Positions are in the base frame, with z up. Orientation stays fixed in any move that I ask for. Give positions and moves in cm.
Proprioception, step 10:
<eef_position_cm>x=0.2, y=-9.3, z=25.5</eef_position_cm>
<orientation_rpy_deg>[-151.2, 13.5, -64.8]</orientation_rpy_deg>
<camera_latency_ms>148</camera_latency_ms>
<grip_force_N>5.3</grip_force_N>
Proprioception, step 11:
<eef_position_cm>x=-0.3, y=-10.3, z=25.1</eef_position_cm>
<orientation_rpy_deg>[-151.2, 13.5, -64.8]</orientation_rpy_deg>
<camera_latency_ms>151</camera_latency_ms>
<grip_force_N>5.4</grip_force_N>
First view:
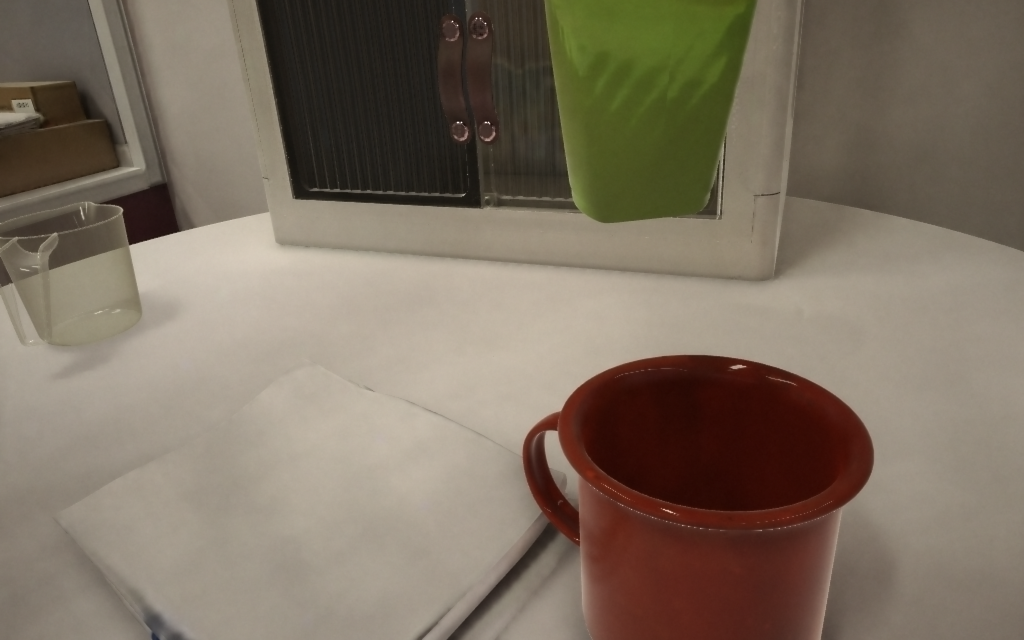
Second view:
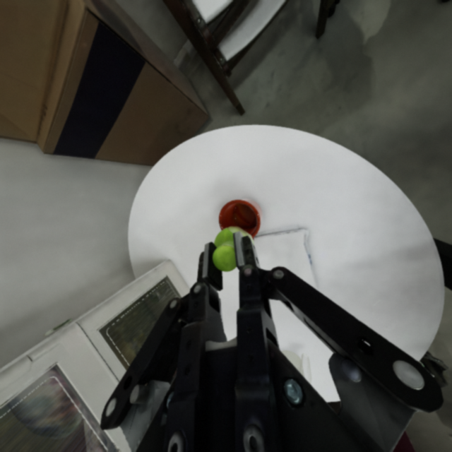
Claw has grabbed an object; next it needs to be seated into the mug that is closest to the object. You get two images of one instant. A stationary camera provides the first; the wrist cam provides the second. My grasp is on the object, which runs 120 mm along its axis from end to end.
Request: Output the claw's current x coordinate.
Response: -0.3
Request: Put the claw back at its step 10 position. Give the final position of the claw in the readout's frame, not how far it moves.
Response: x=0.2, y=-9.3, z=25.5
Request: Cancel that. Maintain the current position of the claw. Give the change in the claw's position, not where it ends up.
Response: x=0.0, y=0.0, z=0.0
